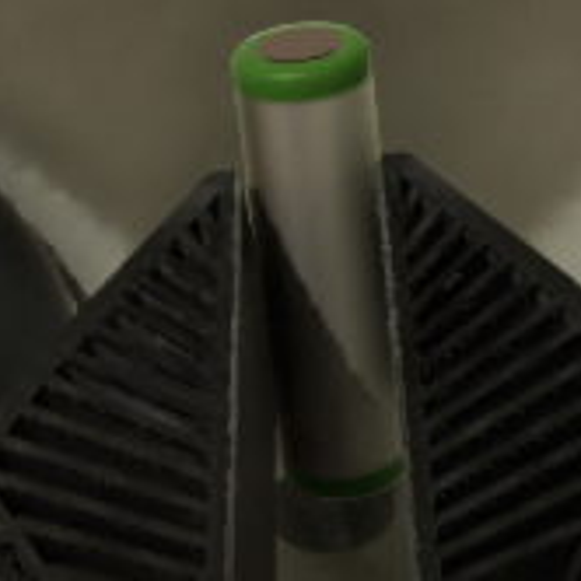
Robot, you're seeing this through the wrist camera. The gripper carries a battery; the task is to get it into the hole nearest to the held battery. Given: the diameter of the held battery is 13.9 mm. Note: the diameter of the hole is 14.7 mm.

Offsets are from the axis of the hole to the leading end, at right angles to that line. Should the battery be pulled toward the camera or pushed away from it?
pushed
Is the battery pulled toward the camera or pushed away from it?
pulled
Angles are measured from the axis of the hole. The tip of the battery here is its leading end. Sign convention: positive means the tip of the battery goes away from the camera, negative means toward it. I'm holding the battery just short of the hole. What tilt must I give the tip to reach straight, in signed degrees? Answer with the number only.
7
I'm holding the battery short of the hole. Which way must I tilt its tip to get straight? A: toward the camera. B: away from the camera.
B
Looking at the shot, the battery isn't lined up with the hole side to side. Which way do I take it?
Left
